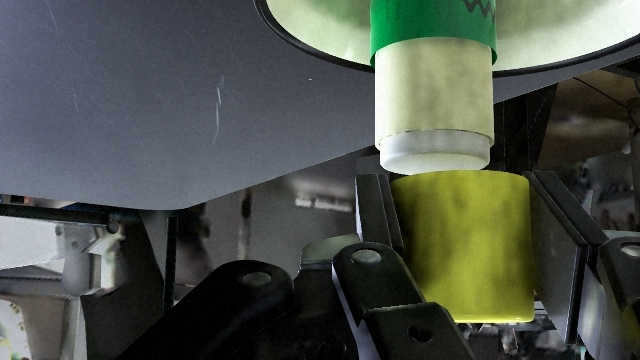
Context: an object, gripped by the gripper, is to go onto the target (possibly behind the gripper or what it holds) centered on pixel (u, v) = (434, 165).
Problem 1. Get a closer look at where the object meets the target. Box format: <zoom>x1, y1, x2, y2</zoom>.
<zoom>380, 110, 630, 360</zoom>
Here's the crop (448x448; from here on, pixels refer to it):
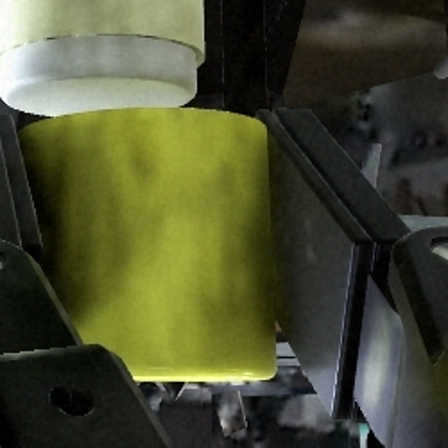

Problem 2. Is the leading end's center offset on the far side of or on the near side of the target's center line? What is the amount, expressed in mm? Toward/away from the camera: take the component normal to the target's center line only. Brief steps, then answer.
Leading end at (139, 133), target at (97, 100)
Gap along the axis ≈ 5.2 mm
Pushed straight on, it lands at (138, 91)
Its miss has a component of 7.5 px to the near side
Scale that way ≈ 1.82 px/mm
Offset = 7.5 / 1.82 = 4.1 mm
Answer: 4.1 mm to the near side

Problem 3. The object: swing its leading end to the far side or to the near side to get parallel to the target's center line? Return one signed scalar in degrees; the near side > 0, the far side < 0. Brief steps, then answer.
If it were straight, the object would be seen about 78° from end-on
It's seen about 79° from end-on
Its rear end leans 79 - 78 = 1° to the far side, so its leading end points to the near side
Answer: -1

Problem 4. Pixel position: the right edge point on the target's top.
(197, 98)

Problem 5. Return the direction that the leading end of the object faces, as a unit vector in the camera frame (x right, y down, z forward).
[0.01, -0.98, 0.20]

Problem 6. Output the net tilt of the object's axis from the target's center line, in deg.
1
